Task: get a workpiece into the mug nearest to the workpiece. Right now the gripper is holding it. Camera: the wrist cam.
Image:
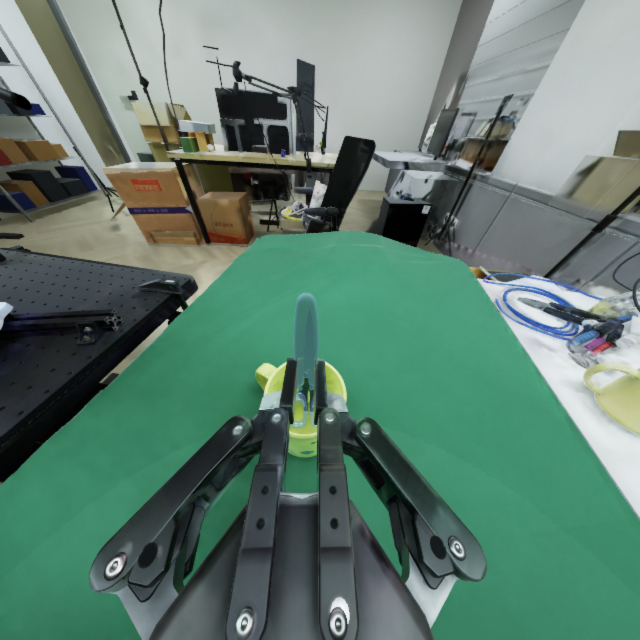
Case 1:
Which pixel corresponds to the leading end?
(305, 387)

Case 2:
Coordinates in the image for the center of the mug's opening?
(305, 391)

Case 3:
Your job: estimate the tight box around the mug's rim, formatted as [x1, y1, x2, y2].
[266, 359, 343, 434]

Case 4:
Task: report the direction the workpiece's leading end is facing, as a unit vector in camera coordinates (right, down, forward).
[-0.06, 0.65, 0.76]

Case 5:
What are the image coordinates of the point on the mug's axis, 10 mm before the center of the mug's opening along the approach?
(305, 386)

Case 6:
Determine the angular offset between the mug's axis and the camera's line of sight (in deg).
24

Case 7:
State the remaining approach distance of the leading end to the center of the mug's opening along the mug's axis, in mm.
26 mm

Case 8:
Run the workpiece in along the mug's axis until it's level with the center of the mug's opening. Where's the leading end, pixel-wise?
(306, 399)

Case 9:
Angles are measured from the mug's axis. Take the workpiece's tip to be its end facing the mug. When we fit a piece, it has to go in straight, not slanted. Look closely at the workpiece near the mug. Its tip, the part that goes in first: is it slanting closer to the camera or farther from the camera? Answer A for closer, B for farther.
B

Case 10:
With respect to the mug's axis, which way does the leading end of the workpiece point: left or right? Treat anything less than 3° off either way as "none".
none

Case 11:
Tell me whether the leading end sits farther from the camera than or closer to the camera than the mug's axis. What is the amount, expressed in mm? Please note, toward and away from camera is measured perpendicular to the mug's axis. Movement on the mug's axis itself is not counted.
8 mm closer

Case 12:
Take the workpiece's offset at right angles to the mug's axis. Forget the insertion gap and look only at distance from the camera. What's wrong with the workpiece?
Too close to the camera.
